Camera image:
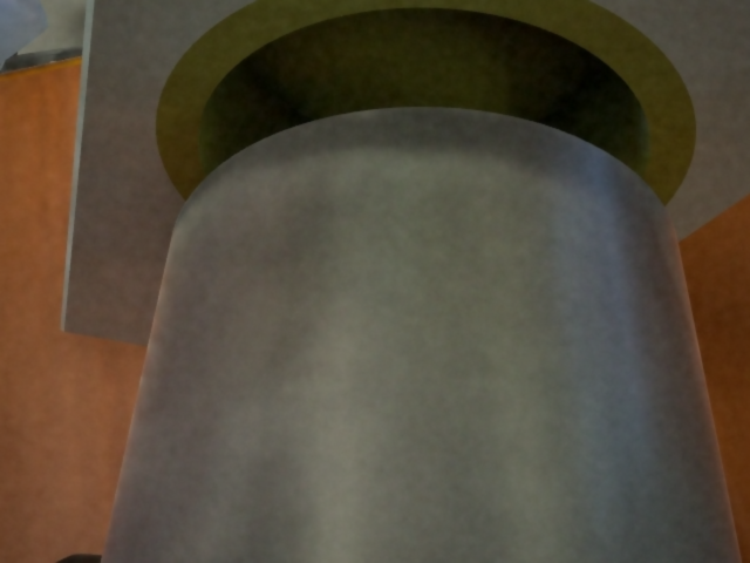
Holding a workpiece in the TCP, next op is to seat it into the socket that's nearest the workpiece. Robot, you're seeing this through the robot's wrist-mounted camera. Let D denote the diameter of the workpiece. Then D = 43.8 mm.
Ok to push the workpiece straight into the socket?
Not yet. Tilt the workpiece's tail end 7 degrees away from the camera, pivoting on its leading end. Move the workpiece 0.0035 m away from the camera. Then push it straight in.
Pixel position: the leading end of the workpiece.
[419, 287]
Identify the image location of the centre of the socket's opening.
[420, 174]
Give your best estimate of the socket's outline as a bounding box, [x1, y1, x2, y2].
[197, 8, 649, 277]
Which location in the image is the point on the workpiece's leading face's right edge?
[669, 291]
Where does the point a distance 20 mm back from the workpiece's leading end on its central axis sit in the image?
[417, 507]
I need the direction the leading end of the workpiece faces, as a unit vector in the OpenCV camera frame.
[0.04, -0.83, 0.56]
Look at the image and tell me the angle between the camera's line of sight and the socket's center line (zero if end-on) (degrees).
55 degrees
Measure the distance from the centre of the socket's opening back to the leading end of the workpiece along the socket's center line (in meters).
0.0146 m
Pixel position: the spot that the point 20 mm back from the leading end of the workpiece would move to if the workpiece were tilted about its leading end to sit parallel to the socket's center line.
[413, 515]
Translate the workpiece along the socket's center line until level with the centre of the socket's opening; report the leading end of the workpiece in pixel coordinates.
[423, 154]
